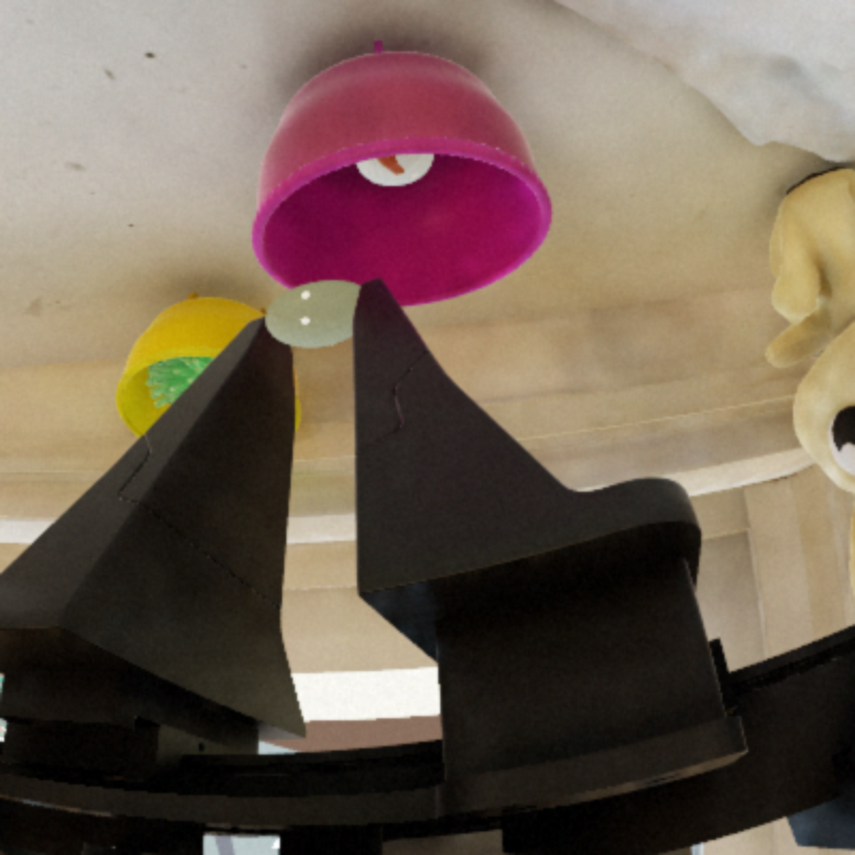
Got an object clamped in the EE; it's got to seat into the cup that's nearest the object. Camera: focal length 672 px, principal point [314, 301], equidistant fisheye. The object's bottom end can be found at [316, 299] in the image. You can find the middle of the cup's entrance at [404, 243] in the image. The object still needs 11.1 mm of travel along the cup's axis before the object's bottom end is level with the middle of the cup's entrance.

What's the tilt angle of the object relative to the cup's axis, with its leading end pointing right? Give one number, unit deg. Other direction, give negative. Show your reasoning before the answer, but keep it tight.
Leading end at [316, 299]
10 mm back along its center line: [326, 349]
If it were straight, that would be at [319, 349]
The difference has a component of 7.3 px right
At about 5.56 px/mm, that's 7.3 / 5.56 = 1.3 mm
Its tail end leans asin(1.3 / 10) = 7° that way, so its leading end points left
Answer: -7
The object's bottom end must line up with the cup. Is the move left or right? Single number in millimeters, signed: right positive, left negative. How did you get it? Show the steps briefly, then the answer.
Leading end at [316, 299], cup at [404, 243]
Gap along the axis ≈ 11.1 mm
Pushed straight in, it lands at [314, 248]
Its miss has a component of 89.9 px left
Scale that way ≈ 5.17 px/mm
Offset = 89.9 / 5.17 = 17.4 mm
Answer: +17.4
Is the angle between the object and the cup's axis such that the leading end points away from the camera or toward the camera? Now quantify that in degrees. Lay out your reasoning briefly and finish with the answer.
Leading end at [316, 299]
10 mm back along its center line: [326, 349]
If it were straight, that would be at [319, 349]
The difference has a component of 0.8 px away from the camera
At about 2.13 px/mm, that's 0.8 / 2.13 = 0.4 mm
Its tail end leans asin(0.4 / 10) = 2° that way, so its leading end points toward the camera
Answer: Toward, 2°
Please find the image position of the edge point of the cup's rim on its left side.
[264, 255]
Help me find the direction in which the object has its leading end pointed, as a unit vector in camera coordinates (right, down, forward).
[-0.17, -0.89, 0.41]
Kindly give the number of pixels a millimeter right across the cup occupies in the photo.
5.1
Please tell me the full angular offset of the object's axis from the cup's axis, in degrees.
8°
